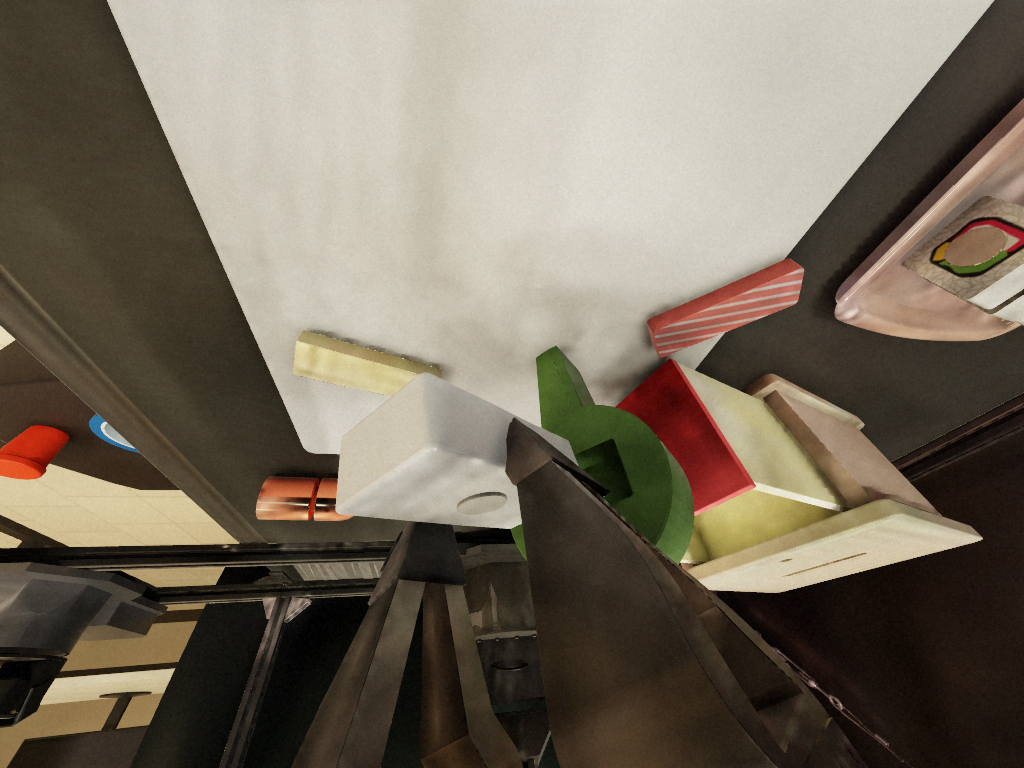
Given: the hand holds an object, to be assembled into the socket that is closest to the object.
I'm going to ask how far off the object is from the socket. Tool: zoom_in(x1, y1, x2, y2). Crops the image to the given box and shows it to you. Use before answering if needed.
zoom_in(320, 260, 730, 670)
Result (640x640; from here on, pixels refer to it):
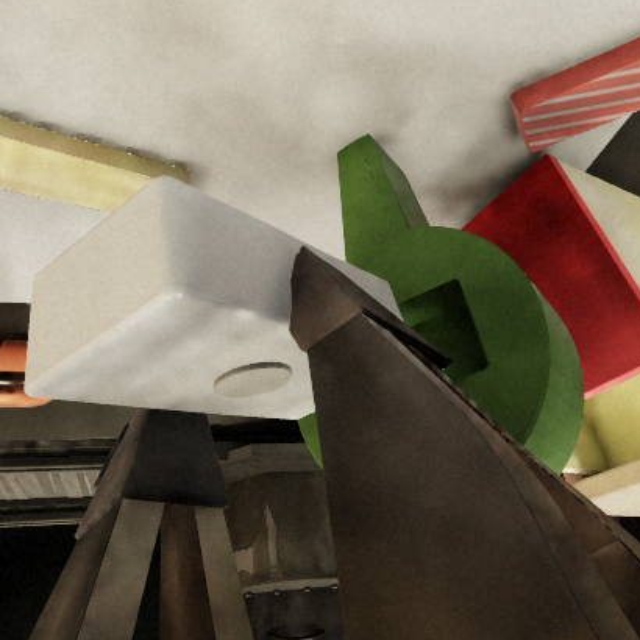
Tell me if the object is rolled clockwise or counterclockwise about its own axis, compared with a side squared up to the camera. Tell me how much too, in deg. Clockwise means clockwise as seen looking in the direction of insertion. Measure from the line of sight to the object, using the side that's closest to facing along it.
35 deg counterclockwise
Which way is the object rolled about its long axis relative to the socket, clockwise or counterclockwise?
Counterclockwise
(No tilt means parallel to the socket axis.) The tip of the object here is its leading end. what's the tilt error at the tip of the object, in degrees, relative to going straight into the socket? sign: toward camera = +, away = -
-7°
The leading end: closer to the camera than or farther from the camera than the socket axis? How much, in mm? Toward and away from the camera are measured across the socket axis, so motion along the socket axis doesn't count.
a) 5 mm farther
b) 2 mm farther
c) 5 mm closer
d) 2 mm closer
a
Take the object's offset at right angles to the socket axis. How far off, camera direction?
5 mm too far from the camera.
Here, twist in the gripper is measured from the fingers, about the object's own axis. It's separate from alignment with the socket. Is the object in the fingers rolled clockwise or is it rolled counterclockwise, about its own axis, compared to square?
Clockwise
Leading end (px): [343, 351]
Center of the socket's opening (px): [400, 348]
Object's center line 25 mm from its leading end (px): [285, 336]
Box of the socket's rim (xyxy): [331, 277, 490, 420]
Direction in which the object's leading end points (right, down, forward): [0.60, 0.36, 0.72]
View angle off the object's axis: 33 deg
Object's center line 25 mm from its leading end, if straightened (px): [285, 317]
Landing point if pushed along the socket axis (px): [372, 368]
